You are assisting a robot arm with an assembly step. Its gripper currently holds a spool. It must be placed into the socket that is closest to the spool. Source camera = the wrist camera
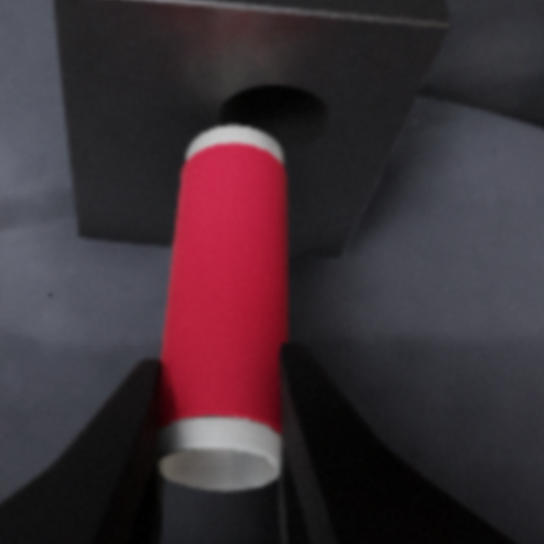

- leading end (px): (235, 158)
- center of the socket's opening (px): (274, 119)
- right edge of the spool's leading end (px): (284, 159)
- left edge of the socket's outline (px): (216, 118)
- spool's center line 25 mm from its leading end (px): (229, 275)
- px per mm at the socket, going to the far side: 3.1
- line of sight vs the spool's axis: 46 deg
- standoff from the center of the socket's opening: 10.0 mm
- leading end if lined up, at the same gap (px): (273, 165)
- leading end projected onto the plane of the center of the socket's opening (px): (237, 112)

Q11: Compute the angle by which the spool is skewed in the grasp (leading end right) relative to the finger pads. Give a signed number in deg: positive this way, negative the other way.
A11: 2

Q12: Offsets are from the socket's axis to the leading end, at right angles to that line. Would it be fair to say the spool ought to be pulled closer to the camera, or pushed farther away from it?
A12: pushed

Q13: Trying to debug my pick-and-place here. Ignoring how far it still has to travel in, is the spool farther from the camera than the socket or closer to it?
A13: Closer

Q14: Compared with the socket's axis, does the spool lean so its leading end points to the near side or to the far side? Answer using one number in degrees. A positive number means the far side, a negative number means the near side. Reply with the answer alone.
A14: 11

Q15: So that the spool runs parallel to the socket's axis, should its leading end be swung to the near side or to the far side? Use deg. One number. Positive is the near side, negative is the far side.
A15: 11
